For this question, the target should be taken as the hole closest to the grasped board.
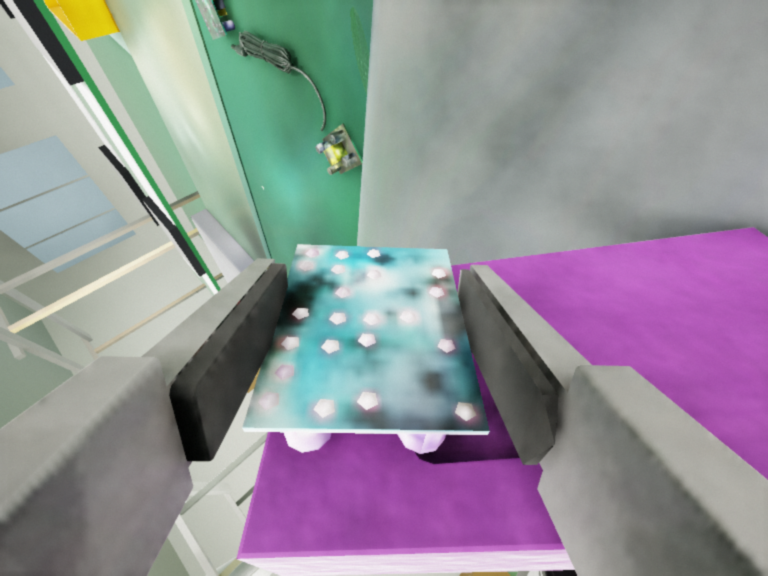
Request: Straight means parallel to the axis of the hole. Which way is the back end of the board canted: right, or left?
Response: It's canted right.

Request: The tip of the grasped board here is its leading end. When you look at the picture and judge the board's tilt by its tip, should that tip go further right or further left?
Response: The tip should go further right.

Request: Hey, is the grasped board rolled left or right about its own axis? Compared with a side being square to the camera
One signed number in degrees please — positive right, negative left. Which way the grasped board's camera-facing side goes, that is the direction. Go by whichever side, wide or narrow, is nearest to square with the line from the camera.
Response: -1

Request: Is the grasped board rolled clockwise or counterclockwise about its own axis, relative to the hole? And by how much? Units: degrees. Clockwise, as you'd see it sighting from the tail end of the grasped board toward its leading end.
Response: 0°
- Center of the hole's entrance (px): (473,363)
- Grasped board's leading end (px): (368,359)
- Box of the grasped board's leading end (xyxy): [280, 293, 446, 457]
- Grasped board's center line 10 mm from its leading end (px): (369,335)
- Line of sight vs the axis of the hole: 33°
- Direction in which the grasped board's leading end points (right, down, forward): [-0.04, 0.73, 0.68]
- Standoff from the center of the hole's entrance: 8 mm
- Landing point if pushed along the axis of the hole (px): (374,376)
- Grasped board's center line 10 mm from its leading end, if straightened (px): (360,335)
